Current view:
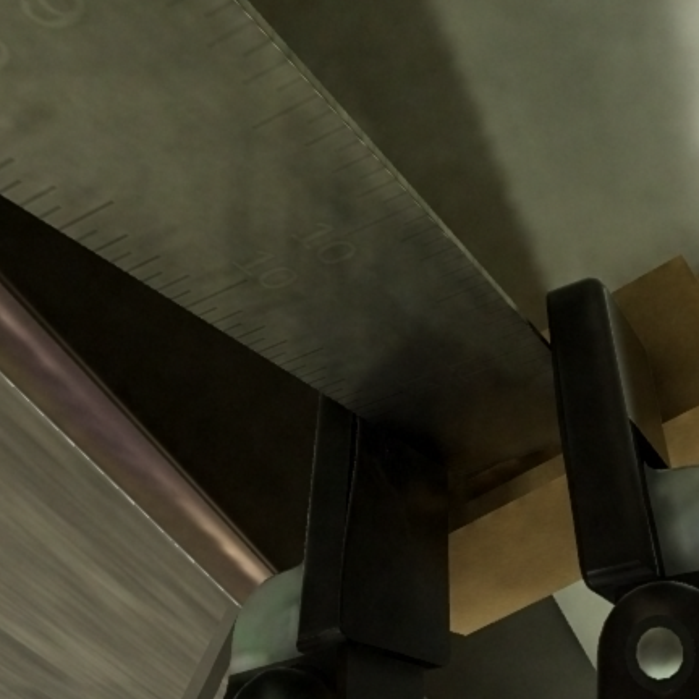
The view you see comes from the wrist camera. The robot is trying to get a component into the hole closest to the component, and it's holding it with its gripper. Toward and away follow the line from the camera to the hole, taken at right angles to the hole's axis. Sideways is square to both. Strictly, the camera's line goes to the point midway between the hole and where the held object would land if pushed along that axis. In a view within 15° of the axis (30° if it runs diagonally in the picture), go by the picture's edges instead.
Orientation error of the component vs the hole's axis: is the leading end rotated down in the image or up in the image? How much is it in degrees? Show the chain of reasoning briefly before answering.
Leading end at [535, 448]
50 mm back along its center line: [307, 263]
If it were straight, that would be at [304, 260]
The difference has a component of 1.1 px down in the image
At about 10.94 px/mm, that's 1.1 / 10.94 = 0.1 mm
Its back end leans asin(0.1 / 50) = 0° that way
=> 0°

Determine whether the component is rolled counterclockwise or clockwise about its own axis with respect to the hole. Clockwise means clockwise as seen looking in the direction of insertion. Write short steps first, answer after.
Across its leading end, its midline runs from [458, 473] to [617, 422]
Matched to the hole, that would run from [460, 487] to [612, 408]
So it's rolled about 11° clockwise
=> Clockwise

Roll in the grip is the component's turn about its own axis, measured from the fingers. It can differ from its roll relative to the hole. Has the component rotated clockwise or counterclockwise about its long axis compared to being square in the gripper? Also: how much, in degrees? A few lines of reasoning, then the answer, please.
Across its leading end, its midline runs from [458, 473] to [617, 422]
Square in the fingers, that would run from [457, 471] to [617, 424]
So it's rolled about 1° counterclockwise
=> Counterclockwise, 1°

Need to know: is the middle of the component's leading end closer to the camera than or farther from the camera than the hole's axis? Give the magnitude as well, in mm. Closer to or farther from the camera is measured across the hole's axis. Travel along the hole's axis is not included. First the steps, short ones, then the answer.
Leading end at [535, 448], hole at [504, 471]
Gap along the axis ≈ 1.1 mm
Pushed straight in, it lands at [538, 451]
Its miss has a component of 14.7 px closer to the camera
Scale that way ≈ 5.64 px/mm
Offset = 14.7 / 5.64 = 2.6 mm
=> Closer, 2.6 mm

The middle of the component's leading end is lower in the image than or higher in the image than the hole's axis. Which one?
Higher

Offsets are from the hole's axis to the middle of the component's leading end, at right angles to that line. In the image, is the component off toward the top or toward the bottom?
Top

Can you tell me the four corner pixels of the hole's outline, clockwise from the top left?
[423, 503], [583, 419], [591, 438], [427, 523]

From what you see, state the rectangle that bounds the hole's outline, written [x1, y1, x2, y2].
[423, 419, 591, 523]

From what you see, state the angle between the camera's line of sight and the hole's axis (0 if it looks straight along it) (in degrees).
34°

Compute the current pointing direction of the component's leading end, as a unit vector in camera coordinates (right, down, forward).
[0.41, 0.44, 0.80]

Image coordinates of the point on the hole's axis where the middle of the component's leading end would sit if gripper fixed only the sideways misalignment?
[501, 469]
